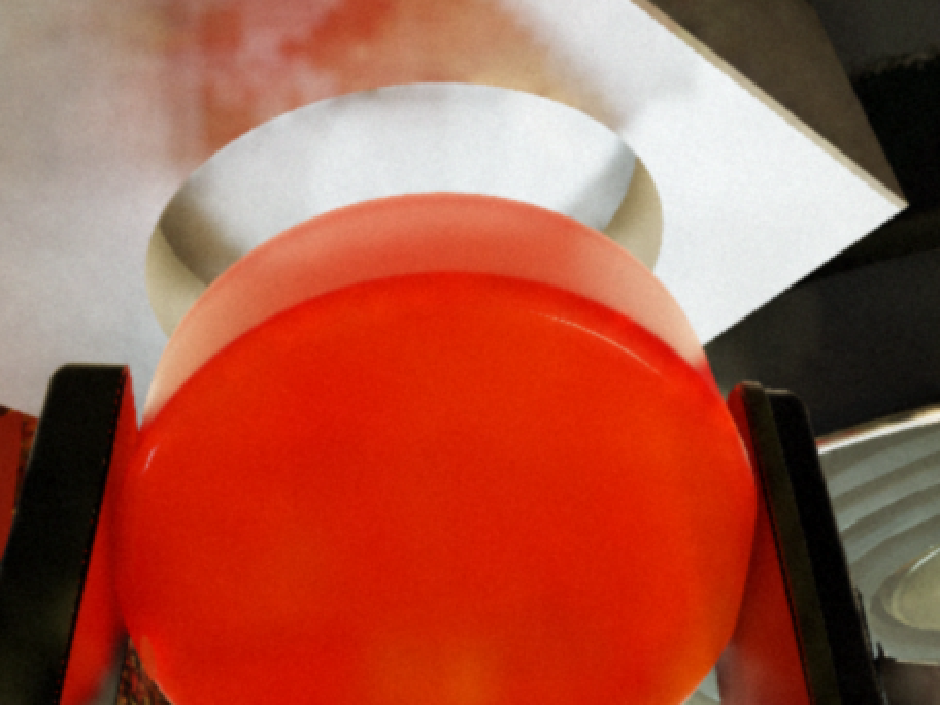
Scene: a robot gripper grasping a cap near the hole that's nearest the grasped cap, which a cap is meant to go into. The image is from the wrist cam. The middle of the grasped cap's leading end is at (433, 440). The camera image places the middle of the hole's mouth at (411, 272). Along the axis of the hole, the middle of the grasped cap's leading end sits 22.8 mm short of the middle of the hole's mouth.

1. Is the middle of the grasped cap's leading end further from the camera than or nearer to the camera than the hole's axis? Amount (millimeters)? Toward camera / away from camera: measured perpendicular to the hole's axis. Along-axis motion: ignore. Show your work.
Leading end at (433, 440), hole at (411, 272)
Gap along the axis ≈ 22.8 mm
Pushed straight in, it lands at (411, 271)
Its miss has a component of 0.6 px nearer to the camera
Scale that way ≈ 5.87 px/mm
Offset = 0.6 / 5.87 = 0.1 mm
=> 0.1 mm nearer
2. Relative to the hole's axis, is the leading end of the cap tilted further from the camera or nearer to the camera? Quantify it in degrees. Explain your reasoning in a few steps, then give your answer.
If it were straight, the cap would be seen about 56° from end-on
It's seen about 30° from end-on
Its tail end leans 56 - 30 = 26° nearer to the camera, so its leading end points further from the camera
=> 26 degrees further
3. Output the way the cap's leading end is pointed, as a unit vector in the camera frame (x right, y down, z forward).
[-0.08, -0.36, 0.93]
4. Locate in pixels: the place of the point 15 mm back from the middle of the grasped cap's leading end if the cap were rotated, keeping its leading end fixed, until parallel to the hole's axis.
(450, 573)
